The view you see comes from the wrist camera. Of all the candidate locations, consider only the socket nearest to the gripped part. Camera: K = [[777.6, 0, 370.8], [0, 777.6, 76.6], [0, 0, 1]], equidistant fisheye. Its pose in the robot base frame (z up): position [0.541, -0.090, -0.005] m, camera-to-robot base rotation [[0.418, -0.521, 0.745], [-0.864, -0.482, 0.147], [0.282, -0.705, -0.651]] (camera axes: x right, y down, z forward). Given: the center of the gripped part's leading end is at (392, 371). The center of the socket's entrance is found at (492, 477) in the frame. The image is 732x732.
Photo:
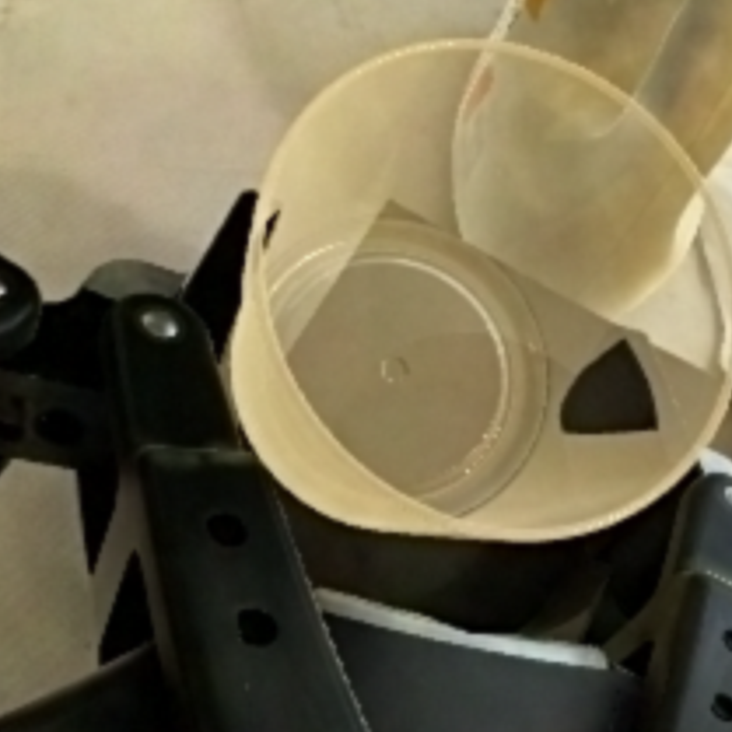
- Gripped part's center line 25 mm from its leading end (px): (435, 338)
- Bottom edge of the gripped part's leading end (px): (384, 525)
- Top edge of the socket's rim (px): (480, 333)
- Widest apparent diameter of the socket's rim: 325 px
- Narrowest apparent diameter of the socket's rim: 290 px
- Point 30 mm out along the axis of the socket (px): (568, 420)
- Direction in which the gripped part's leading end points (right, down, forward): [-0.25, 0.55, 0.80]
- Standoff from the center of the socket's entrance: 8.3 mm
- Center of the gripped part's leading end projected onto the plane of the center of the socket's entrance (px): (379, 389)
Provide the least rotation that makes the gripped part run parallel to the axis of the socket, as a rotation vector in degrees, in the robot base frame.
[-4, 12, 0]
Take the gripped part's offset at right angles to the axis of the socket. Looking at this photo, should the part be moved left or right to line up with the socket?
It should be moved right.
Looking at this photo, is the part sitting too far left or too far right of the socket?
It's sitting too far left.
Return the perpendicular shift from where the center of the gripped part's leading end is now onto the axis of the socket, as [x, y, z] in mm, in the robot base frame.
[-5.4, -27.7, 0.0]
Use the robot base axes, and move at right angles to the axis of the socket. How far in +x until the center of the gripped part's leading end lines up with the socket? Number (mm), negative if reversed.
-5.4
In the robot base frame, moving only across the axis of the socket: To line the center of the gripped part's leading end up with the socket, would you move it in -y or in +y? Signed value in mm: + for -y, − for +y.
27.7
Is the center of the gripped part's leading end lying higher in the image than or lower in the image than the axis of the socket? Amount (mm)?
16.9 mm higher
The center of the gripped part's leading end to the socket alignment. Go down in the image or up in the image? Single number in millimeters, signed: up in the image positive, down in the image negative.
-16.9
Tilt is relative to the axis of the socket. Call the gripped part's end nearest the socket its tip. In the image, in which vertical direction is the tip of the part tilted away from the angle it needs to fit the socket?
Up
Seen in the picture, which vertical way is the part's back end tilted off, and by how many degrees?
Down, 13°
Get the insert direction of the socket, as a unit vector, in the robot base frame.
[0.00, 0.00, -1.00]
